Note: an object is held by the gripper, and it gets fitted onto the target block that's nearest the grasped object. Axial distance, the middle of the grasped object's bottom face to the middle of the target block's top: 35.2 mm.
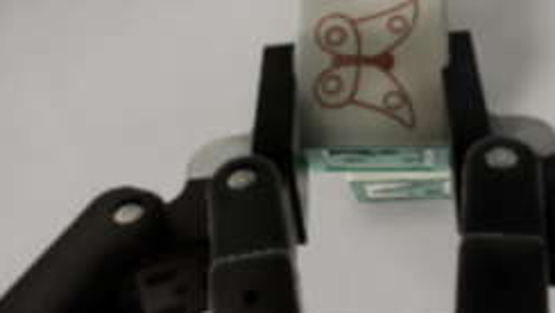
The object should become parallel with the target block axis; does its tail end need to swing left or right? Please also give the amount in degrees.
Left, 1 degree
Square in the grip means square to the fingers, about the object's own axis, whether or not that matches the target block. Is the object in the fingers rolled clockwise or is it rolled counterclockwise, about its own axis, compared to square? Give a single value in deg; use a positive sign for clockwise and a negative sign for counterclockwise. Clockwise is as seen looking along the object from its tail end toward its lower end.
4
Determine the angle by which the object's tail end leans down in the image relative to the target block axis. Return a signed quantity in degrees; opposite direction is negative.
2
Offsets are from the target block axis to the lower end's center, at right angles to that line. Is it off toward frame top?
No
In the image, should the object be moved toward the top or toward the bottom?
Top
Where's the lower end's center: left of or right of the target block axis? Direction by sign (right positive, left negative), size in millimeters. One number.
-4
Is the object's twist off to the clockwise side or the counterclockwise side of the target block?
clockwise
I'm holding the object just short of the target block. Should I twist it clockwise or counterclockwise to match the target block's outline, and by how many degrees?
Counterclockwise, 2 degrees.
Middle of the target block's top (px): x=402, y=120
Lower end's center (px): x=379, y=103
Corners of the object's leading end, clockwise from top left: x=312, y=38, x=445, y=35, x=449, y=173, x=310, y=174
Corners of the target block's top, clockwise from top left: x=342, y=66, x=457, y=59, x=466, y=178, x=346, y=183
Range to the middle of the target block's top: 24.8 cm
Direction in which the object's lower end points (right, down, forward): [0.10, 0.33, 0.94]
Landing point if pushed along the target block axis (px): x=387, y=141
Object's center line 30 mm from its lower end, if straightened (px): x=369, y=61
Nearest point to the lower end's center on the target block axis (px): x=396, y=80
